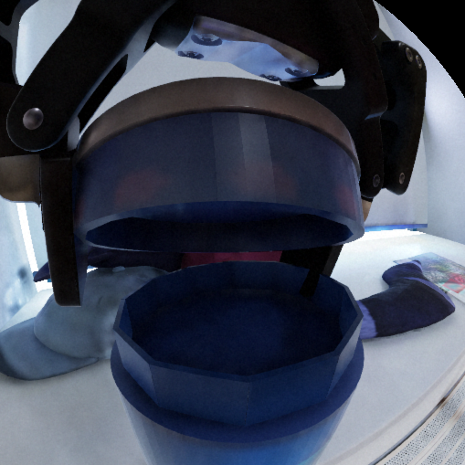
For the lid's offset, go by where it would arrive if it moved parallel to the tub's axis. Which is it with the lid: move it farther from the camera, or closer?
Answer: Move it closer to the camera, 3.2 mm.

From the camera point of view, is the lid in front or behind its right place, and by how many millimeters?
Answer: Behind, 3.2 mm

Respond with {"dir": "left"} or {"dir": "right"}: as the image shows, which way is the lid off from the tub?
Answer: {"dir": "left"}

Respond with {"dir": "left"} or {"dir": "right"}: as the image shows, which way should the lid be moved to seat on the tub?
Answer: {"dir": "right"}

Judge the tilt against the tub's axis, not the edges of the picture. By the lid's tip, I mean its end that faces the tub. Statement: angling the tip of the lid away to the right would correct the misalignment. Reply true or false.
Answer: true

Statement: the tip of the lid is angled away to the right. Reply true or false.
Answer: false

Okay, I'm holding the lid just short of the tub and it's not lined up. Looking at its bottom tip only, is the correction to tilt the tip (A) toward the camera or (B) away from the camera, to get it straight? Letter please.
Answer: B

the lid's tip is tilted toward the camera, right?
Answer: yes
